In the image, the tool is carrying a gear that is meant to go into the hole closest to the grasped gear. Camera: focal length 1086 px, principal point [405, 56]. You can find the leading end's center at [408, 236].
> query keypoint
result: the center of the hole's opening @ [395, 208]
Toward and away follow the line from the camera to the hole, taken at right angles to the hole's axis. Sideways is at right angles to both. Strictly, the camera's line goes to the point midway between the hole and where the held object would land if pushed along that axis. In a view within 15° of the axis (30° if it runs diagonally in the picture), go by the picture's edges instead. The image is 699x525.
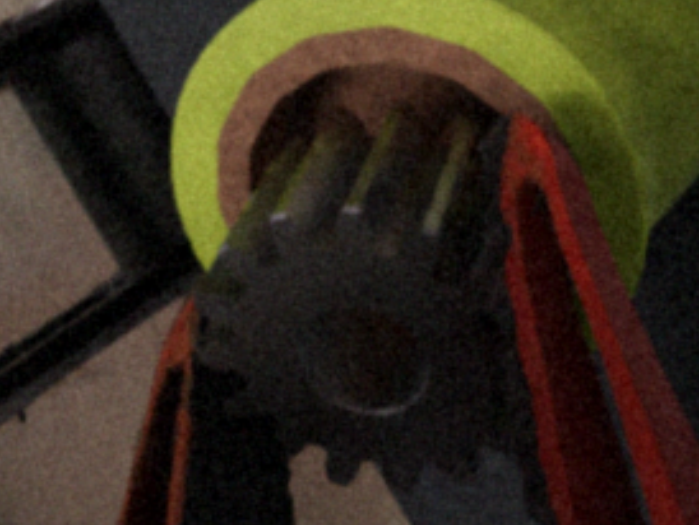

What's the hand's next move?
Swing the gear's rear end 4.0° left, pivoting on its leading end. Move the gear 3.4 mm left and 1.8 mm toward the camera. Then guide it straight in.

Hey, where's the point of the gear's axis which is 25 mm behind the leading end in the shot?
[362, 360]

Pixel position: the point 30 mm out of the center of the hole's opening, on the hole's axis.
[321, 342]

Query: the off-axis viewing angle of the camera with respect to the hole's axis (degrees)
34.7°

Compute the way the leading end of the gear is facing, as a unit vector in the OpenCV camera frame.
[0.21, -0.43, 0.88]

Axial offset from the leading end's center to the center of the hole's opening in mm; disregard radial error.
1.6 mm

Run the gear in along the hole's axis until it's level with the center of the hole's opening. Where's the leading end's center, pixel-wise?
[411, 229]
